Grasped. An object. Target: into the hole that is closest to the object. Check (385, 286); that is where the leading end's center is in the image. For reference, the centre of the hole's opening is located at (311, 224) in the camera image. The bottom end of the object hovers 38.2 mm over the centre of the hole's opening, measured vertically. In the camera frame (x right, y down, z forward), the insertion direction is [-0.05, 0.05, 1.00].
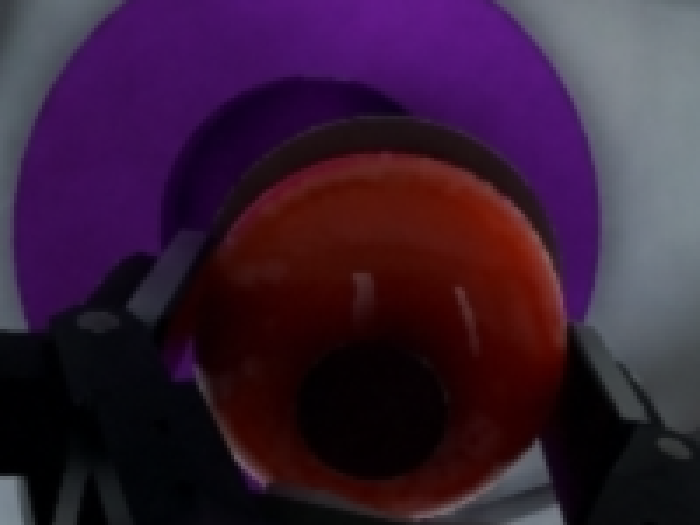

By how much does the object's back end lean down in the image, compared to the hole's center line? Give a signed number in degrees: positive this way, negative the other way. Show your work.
Leading end at (385, 286)
30 mm back along its center line: (378, 371)
If it were straight, that would be at (381, 322)
The difference has a component of 50.7 px down in the image
At about 6.17 px/mm, that's 50.7 / 6.17 = 8.2 mm
Its back end leans asin(8.2 / 30) = 16° that way, so its leading end points up in the image
Answer: 16

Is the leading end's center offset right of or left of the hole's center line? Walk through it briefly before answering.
Leading end at (385, 286), hole at (311, 224)
Gap along the axis ≈ 38.2 mm
Pushed straight in, it lands at (388, 255)
Its miss has a component of 77.3 px right
Scale that way ≈ 4.11 px/mm
Offset = 77.3 / 4.11 = 18.8 mm
Answer: Right

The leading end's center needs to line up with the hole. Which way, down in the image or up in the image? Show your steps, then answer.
Leading end at (385, 286), hole at (311, 224)
Gap along the axis ≈ 38.2 mm
Pushed straight in, it lands at (388, 255)
Its miss has a component of 31.2 px down in the image
Scale that way ≈ 4.13 px/mm
Offset = 31.2 / 4.13 = 7.6 mm
Answer: Up

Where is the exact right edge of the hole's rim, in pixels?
(461, 223)

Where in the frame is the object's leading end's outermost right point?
(564, 286)

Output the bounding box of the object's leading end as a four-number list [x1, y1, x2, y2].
[206, 114, 559, 442]

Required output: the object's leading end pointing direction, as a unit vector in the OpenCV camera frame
[-0.03, -0.23, 0.97]
